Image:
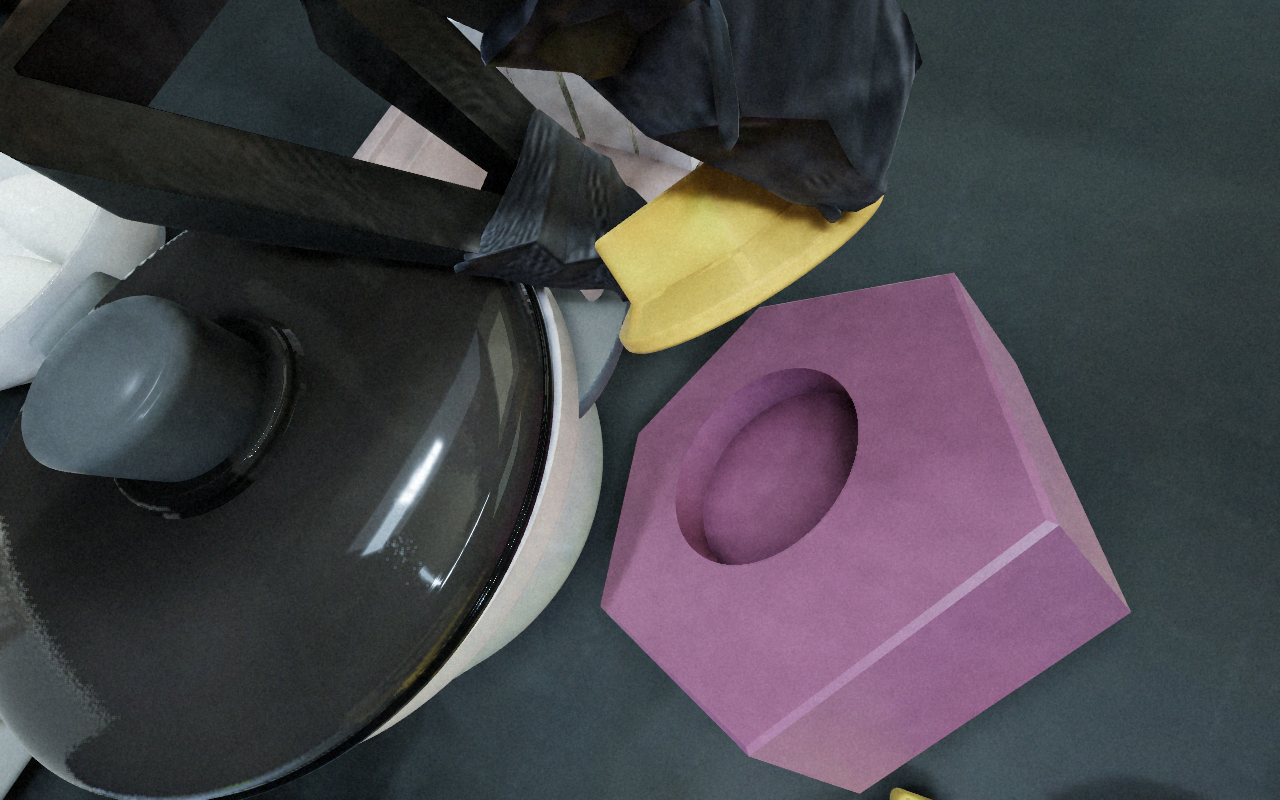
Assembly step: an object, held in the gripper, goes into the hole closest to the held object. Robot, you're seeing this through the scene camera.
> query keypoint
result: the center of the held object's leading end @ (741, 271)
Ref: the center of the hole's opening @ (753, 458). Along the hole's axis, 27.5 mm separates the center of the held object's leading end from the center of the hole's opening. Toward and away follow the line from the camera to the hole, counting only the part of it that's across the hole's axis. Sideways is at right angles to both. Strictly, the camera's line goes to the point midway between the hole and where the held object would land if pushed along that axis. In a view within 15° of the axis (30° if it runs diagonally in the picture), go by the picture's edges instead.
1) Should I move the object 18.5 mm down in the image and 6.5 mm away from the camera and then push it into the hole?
No. Tilt the object's back end 15° down in the image and 10° toward the camera, pivoting on its leading end. Then make that move, and push it straight in.
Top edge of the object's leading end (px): (862, 188)
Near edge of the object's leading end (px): (804, 277)
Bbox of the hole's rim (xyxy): [675, 368, 857, 564]
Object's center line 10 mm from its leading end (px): (699, 199)
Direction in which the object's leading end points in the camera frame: [0.56, 0.77, 0.30]
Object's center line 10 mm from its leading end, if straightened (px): (686, 215)
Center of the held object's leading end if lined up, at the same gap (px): (634, 365)
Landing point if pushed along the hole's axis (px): (858, 391)
